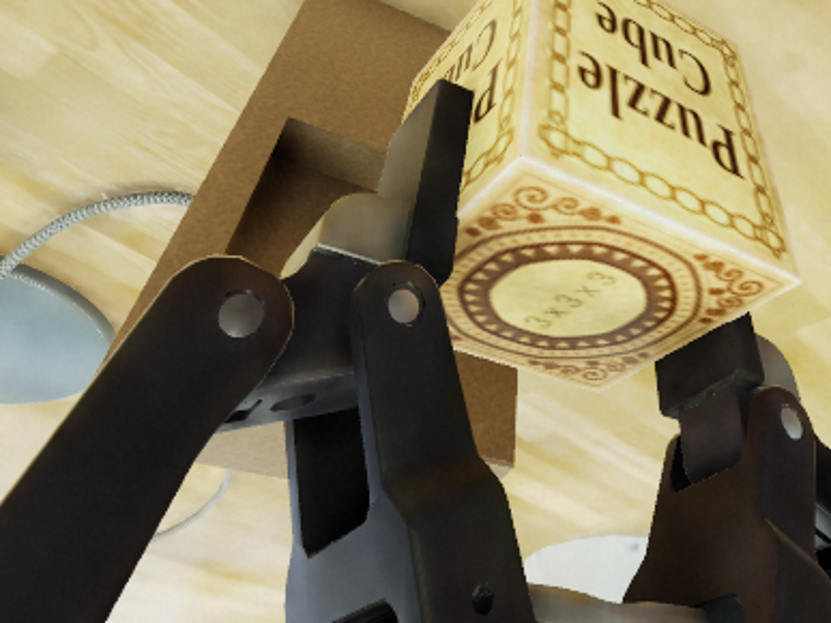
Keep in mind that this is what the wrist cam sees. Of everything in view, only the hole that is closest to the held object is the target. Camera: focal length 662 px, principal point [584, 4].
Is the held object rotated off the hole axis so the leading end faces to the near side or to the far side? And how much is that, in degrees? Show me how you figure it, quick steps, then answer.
Leading end at [498, 224]
50 mm back along its center line: [634, 107]
If it were straight, that would be at [613, 80]
The difference has a component of 8.0 px to the near side
At about 2.73 px/mm, that's 8.0 / 2.73 = 2.9 mm
Its rear end leans asin(2.9 / 50) = 3° that way, so its leading end points to the far side
Final answer: 3 deg to the far side
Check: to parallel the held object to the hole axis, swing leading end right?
yes
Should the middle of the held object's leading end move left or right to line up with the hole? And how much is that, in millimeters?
25.8 mm left
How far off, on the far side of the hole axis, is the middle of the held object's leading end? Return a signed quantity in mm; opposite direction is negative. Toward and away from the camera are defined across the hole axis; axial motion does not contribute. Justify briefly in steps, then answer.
Leading end at [498, 224], hole at [362, 237]
Gap along the axis ≈ 39.6 mm
Pushed straight in, it lands at [429, 310]
Its miss has a component of 20.0 px to the near side
Scale that way ≈ 3.4 px/mm
Offset = 20.0 / 3.4 = 5.9 mm
Final answer: -5.9
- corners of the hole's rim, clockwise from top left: [288, 116], [475, 182], [450, 384], [192, 320]
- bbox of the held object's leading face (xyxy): [347, 80, 599, 393]
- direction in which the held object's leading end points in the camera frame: [-0.59, 0.62, 0.51]
